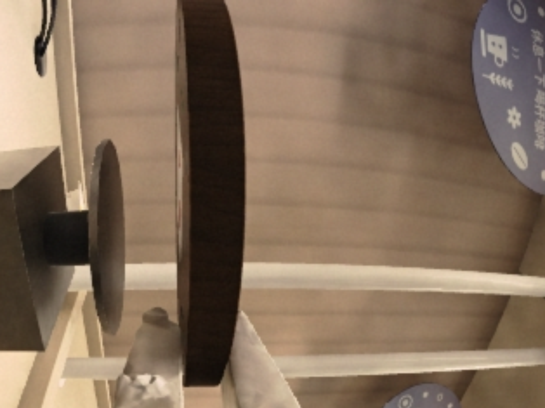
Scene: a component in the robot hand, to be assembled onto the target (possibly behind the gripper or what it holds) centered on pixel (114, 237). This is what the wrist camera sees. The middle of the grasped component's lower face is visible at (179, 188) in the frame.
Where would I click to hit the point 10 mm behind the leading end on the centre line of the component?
(207, 188)

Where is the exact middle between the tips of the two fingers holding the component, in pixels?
(197, 321)

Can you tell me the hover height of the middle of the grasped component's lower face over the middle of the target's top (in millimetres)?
25.2 mm

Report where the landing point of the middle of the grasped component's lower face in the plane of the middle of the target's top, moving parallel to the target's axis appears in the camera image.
(107, 190)

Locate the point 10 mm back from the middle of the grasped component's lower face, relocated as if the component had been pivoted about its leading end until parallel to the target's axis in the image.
(207, 188)

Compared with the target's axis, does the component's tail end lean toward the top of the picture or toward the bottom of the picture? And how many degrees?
down, 0.1 degrees

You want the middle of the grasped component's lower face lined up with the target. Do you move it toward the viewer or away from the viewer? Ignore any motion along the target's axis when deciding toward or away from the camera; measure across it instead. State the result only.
away
